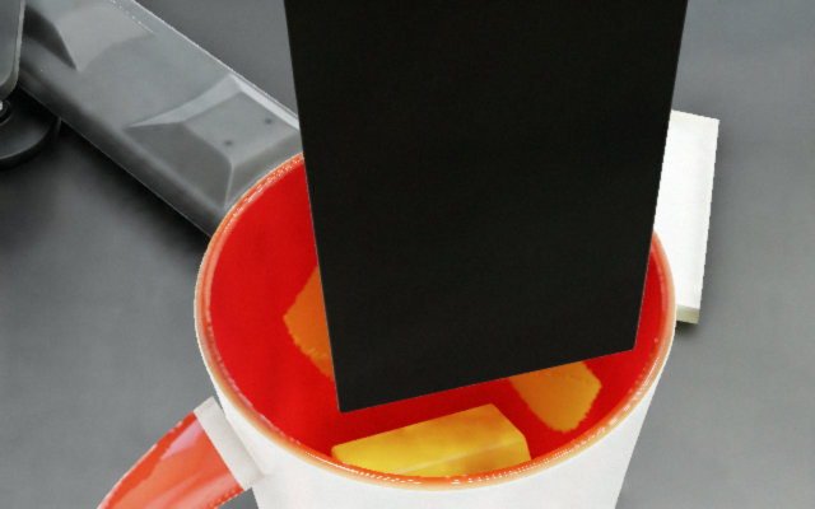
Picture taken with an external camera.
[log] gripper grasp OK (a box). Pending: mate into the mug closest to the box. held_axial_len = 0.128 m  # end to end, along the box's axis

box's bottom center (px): [468, 320]
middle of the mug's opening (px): [434, 283]
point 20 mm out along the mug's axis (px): [433, 210]
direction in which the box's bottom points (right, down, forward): [0.01, 0.63, 0.77]
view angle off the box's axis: 37°
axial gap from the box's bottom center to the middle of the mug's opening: 1.8 mm
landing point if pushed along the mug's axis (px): [468, 326]
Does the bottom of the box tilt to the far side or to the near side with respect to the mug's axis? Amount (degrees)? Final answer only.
2° to the far side
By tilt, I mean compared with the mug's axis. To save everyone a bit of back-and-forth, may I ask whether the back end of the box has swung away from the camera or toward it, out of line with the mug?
Toward
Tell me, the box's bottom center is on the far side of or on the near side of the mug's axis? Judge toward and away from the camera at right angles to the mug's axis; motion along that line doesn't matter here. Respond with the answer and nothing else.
near side
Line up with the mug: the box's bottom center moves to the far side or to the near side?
far side
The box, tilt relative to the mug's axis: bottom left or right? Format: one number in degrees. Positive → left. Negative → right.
+1
